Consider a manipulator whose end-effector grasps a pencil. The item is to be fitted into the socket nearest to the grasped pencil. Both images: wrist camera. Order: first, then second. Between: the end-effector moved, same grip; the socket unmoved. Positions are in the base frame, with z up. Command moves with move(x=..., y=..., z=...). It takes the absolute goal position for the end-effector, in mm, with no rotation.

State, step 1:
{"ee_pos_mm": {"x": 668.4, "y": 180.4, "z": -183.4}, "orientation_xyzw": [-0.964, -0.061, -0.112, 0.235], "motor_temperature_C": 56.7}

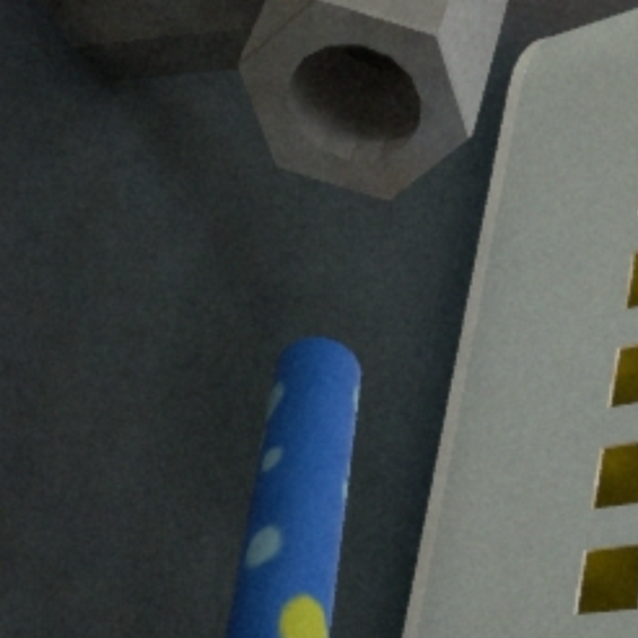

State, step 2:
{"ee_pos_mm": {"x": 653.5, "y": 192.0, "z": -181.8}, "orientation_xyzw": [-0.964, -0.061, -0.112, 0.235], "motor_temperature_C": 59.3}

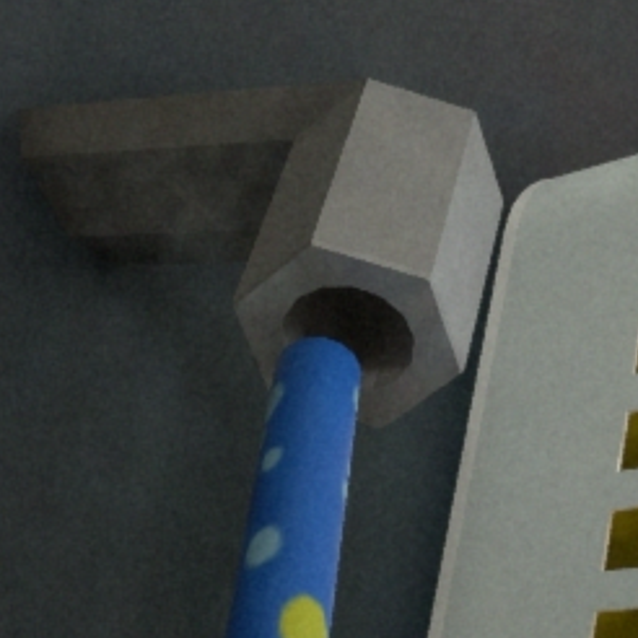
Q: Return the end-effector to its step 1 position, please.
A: move(x=668.4, y=180.4, z=-183.4)
